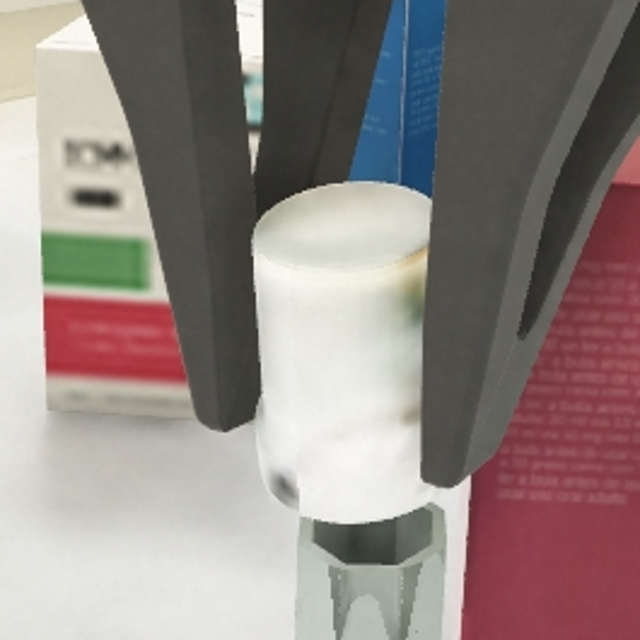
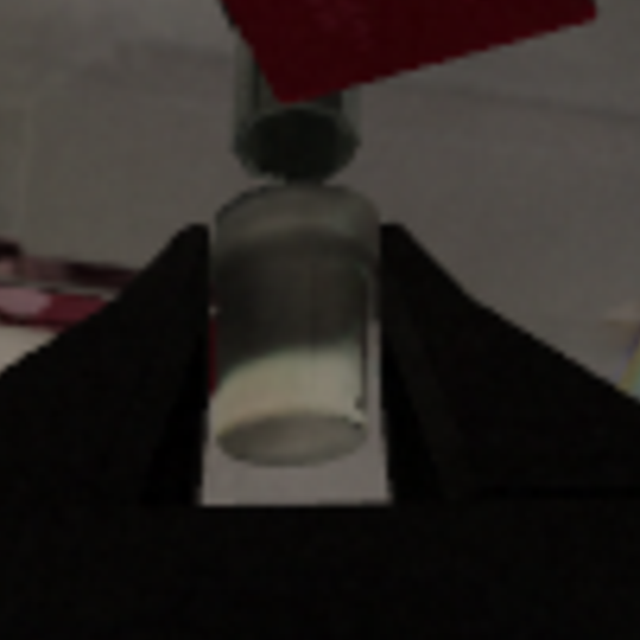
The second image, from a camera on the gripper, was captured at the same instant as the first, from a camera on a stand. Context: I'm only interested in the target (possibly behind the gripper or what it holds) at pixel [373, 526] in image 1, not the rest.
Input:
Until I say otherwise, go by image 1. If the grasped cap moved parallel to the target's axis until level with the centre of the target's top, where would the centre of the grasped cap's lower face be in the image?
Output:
(362, 540)
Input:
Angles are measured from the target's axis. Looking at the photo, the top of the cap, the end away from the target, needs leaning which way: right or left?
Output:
right
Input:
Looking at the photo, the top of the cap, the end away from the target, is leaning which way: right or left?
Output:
left
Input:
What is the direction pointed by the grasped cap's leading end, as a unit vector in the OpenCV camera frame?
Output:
[0.02, 0.90, 0.44]
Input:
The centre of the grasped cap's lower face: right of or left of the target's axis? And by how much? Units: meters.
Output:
Left, 0.0011 m
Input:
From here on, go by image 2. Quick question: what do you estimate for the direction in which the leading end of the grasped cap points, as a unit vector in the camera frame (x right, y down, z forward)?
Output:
[-0.01, -0.79, 0.61]
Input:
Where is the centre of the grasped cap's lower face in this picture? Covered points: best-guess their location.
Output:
(296, 218)
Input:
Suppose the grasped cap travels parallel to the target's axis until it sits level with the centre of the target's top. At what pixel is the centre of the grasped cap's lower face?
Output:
(296, 159)
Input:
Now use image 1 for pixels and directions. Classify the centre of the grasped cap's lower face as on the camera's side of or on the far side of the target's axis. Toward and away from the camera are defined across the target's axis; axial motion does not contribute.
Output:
Camera's side
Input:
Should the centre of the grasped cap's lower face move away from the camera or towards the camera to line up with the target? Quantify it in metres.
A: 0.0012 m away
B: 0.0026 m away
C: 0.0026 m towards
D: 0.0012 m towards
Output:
B
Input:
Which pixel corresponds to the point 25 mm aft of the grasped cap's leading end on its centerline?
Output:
(351, 262)
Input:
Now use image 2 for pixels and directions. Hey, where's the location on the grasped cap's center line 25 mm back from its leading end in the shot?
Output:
(293, 405)
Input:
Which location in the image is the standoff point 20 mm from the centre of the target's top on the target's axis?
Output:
(295, 265)
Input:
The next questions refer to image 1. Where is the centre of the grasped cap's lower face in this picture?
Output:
(366, 457)
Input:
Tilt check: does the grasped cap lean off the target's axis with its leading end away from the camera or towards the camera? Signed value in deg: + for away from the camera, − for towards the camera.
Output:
10
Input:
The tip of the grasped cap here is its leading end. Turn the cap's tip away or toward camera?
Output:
toward
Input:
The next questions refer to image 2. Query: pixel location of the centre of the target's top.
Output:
(296, 145)
